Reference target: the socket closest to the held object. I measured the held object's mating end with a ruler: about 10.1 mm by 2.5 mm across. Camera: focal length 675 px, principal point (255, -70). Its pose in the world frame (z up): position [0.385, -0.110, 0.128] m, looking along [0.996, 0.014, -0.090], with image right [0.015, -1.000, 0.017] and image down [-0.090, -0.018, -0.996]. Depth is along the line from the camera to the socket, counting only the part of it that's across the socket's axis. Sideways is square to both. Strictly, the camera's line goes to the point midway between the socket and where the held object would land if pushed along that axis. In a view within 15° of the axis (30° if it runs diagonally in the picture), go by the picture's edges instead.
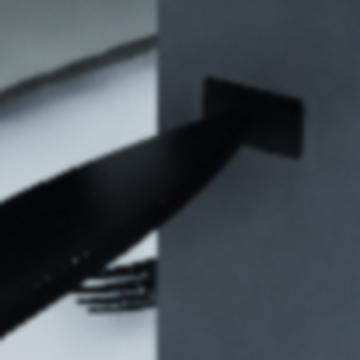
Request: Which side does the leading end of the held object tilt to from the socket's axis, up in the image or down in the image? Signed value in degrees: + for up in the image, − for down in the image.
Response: 3

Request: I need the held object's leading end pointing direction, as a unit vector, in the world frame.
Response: [0.87, -0.49, 0.00]

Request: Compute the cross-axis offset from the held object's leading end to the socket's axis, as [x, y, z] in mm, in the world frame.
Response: [0.1, 0.1, -0.3]

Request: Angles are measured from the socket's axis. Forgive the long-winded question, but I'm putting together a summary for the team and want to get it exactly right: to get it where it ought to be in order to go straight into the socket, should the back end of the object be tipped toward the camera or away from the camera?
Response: Away

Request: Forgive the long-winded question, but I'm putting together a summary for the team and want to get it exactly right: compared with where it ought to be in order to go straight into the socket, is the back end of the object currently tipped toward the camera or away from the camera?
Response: Toward
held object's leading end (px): (243, 119)
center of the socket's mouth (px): (250, 117)
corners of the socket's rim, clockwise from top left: (203, 75), (303, 100), (302, 163), (202, 132)
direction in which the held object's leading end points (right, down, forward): [0.50, -0.07, 0.86]
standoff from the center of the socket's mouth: 0.002 m
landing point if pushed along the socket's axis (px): (251, 115)
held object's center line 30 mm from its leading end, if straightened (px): (37, 220)
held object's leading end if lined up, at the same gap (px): (242, 121)
